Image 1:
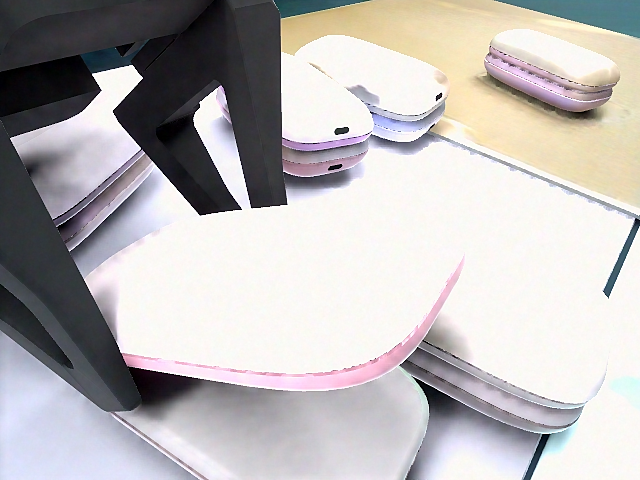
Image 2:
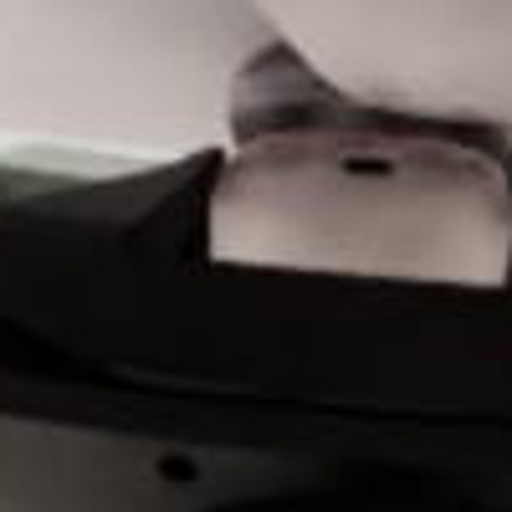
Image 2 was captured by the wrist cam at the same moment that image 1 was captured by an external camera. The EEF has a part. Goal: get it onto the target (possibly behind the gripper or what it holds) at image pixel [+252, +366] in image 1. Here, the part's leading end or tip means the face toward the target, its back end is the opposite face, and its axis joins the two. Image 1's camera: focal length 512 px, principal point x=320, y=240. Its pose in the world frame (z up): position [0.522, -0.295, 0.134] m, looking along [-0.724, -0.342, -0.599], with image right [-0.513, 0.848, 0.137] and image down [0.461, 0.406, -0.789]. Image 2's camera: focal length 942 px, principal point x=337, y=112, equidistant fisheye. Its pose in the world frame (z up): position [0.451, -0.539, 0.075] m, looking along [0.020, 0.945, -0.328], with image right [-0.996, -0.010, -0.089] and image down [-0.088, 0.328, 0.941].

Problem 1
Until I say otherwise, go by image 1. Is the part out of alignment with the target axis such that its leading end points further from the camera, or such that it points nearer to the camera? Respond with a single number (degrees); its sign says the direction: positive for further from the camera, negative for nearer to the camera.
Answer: -18
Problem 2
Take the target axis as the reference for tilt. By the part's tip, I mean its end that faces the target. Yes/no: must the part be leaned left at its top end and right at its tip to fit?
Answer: no
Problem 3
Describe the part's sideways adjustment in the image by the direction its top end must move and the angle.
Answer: Right, 24°
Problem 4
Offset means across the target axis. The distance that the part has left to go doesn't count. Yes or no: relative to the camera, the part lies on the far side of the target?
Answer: No
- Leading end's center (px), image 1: x=258, y=303
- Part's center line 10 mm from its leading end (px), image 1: x=244, y=266
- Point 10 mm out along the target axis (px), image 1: x=254, y=341
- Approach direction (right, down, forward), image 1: [-0.14, 0.79, 0.60]
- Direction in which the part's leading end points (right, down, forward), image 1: [0.29, 0.89, 0.34]
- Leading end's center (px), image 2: x=356, y=294
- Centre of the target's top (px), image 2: x=369, y=180
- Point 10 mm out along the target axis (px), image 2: x=366, y=226
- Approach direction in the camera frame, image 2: [0.09, -0.94, 0.33]
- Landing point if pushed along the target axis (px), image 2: x=366, y=181
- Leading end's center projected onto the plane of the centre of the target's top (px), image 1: x=252, y=369
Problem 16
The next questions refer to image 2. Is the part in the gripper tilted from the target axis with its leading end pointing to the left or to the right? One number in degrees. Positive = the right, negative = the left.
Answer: -1
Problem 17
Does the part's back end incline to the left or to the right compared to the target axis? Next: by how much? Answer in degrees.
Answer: 1° right
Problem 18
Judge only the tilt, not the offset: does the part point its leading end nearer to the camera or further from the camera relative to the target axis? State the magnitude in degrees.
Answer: 29° further
